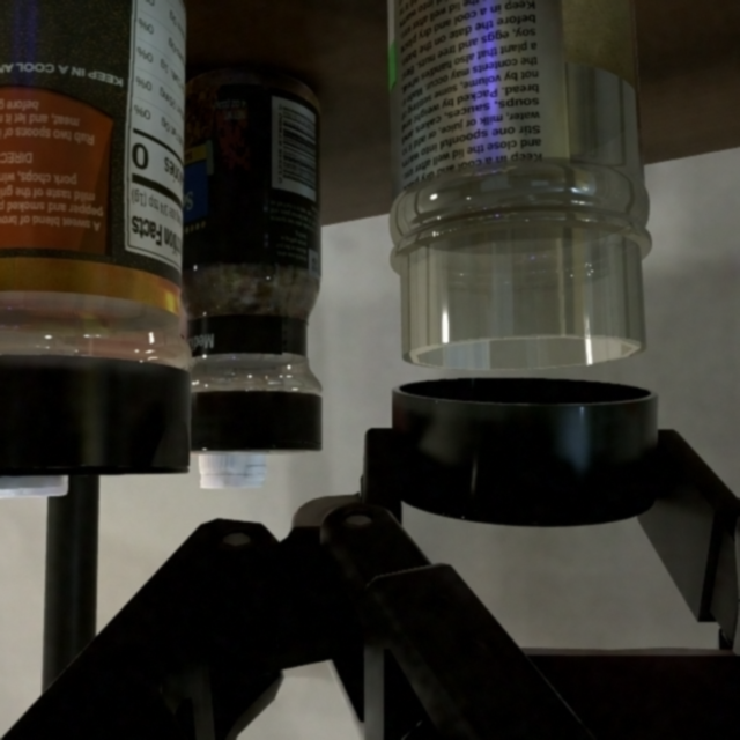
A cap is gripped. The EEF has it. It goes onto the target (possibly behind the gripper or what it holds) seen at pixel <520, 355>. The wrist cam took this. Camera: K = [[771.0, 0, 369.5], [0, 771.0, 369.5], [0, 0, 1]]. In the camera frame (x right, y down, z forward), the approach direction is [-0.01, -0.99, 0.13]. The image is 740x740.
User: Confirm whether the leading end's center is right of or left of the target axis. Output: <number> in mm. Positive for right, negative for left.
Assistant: 0

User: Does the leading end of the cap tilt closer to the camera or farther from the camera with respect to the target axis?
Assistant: Closer

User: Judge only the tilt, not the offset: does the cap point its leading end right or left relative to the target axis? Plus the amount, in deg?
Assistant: 3 degrees right

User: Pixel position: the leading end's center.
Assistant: [521, 388]

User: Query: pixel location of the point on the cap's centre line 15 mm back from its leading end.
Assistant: [519, 459]

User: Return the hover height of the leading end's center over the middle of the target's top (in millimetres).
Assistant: 7

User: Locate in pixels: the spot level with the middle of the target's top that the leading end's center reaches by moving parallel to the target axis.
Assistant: [519, 354]

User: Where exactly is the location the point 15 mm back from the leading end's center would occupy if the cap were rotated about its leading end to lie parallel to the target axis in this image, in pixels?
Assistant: [523, 460]

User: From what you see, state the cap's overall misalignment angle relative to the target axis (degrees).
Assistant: 12
